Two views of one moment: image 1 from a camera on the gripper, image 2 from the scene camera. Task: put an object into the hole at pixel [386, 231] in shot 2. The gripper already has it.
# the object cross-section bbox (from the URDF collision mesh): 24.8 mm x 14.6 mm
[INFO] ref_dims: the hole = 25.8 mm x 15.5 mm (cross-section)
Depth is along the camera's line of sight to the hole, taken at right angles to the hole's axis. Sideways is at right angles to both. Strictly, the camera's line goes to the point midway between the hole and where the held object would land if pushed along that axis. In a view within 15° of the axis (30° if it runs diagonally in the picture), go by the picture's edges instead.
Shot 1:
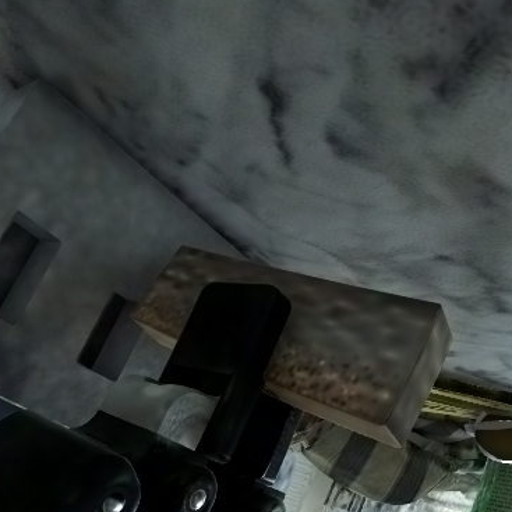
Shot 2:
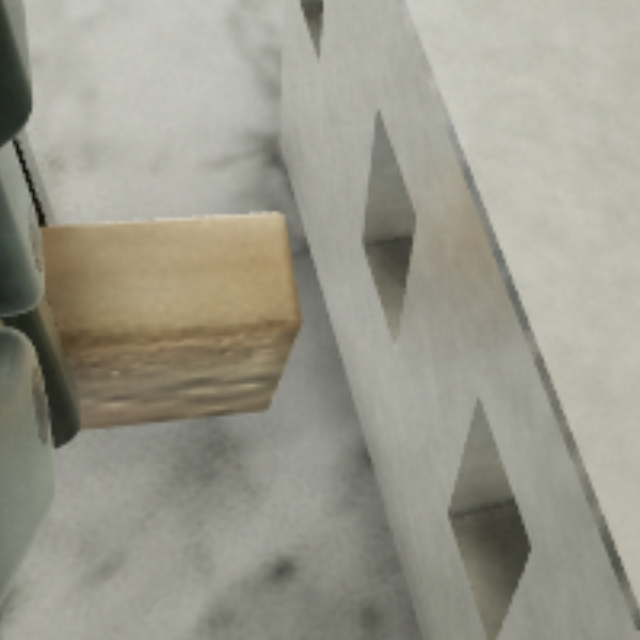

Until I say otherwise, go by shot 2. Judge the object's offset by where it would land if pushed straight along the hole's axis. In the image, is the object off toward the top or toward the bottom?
Bottom
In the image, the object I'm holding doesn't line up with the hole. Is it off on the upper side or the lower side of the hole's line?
lower
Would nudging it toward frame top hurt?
No
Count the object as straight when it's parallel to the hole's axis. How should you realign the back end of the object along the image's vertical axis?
Tilt it down
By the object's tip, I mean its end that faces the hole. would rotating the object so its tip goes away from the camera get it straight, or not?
no
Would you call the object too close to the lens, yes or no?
No
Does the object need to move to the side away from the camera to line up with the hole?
No
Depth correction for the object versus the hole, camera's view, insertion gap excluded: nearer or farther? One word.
nearer
